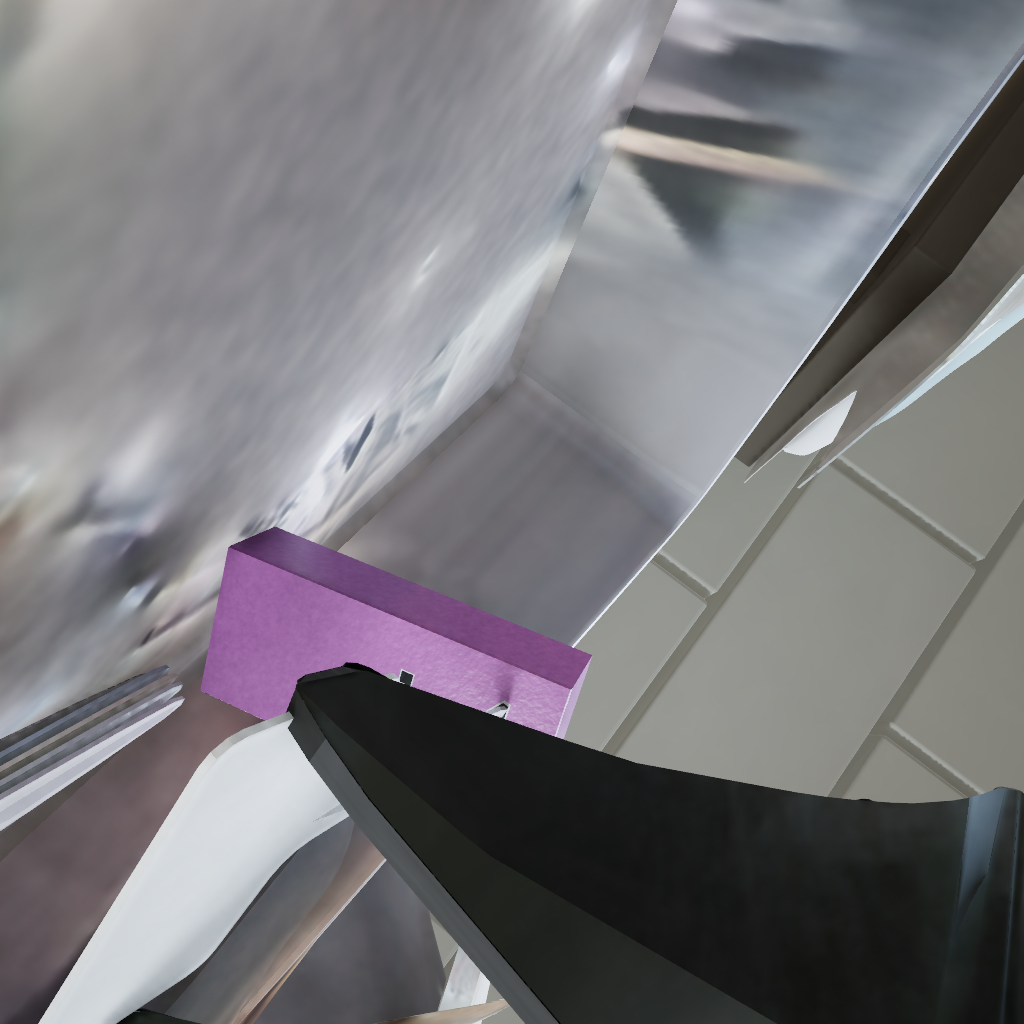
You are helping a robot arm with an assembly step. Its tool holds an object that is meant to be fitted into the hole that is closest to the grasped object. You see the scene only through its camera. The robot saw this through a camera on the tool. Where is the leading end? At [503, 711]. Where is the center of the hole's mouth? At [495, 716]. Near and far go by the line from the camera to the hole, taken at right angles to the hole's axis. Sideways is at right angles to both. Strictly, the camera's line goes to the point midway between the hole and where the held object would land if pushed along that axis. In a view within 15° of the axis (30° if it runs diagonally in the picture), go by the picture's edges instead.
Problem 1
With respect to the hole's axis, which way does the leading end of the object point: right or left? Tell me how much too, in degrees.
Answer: Right, 12 deg
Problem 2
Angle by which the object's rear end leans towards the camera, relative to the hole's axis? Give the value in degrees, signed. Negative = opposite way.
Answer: 2
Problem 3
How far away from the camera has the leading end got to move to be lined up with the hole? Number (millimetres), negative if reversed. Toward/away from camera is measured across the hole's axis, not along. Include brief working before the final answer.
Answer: Leading end at [503, 711], hole at [495, 716]
Gap along the axis ≈ 0.4 mm
Pushed straight in, it lands at [503, 710]
Its miss has a component of 10.2 px closer to the camera
Scale that way ≈ 4.16 px/mm
Offset = 10.2 / 4.16 = 2.5 mm
Final answer: 2.5
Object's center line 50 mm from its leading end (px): [358, 792]
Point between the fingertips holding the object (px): [247, 854]
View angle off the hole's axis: 32 deg
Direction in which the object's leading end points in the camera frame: [0.45, -0.06, 0.89]
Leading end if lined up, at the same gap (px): [494, 717]
